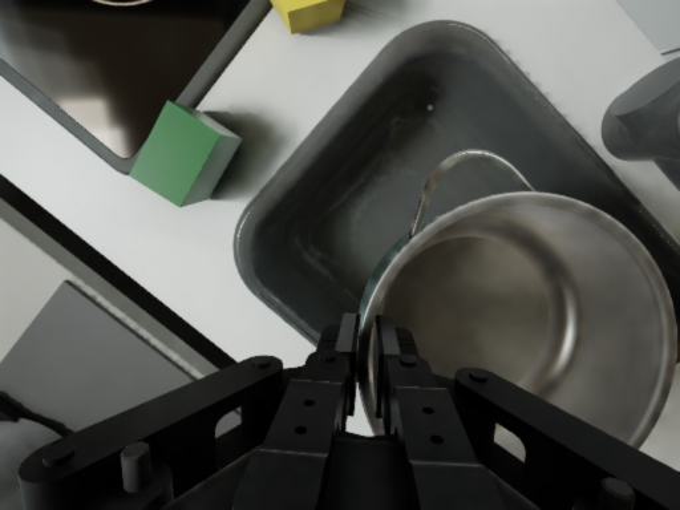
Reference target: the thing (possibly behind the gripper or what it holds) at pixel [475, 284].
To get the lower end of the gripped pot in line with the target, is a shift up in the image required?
yes

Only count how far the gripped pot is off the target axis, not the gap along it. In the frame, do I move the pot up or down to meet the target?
up

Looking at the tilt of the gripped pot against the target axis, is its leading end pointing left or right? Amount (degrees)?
left, 5°

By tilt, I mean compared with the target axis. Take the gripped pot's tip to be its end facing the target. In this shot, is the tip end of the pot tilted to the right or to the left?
It's tilted to the left.

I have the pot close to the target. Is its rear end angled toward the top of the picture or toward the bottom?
Top
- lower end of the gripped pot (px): x=466, y=321
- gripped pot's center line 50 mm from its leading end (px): x=518, y=356
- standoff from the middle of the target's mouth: 23.1 mm
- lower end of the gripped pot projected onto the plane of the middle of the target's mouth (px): x=453, y=305
